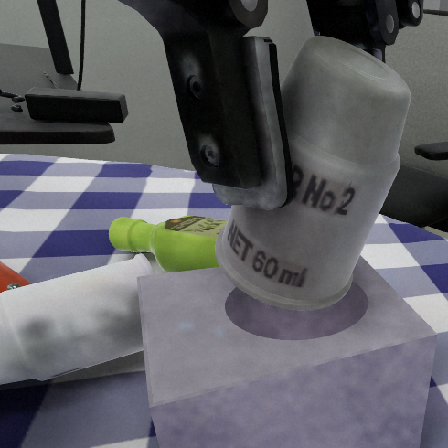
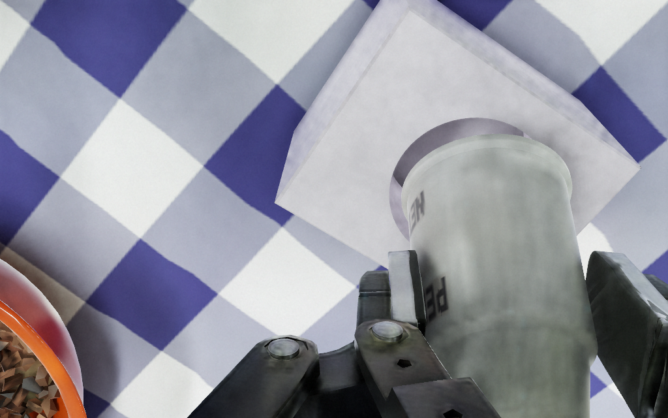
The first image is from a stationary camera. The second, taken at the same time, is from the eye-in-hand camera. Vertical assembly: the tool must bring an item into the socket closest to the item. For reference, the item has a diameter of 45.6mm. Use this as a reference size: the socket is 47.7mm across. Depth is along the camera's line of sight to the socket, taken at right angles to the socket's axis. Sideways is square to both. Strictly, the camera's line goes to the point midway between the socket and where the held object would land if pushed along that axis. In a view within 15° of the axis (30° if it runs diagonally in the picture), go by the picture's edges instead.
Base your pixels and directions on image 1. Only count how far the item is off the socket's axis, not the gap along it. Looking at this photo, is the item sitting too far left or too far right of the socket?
It's sitting too far left.
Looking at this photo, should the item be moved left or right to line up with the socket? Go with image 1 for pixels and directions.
It should be moved right.
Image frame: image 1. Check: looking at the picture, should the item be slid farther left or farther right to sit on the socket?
Farther right
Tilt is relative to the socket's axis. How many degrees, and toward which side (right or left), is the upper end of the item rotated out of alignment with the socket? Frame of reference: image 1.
17° to the right
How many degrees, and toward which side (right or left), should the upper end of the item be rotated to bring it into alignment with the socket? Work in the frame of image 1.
17° to the left
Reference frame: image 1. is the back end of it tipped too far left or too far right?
right
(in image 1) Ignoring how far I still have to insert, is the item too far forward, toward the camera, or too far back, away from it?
It's too far back.
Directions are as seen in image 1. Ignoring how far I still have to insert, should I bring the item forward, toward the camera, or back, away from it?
I should bring it forward.
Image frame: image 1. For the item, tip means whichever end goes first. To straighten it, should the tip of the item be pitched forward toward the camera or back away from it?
The tip should be pitched forward toward the camera.
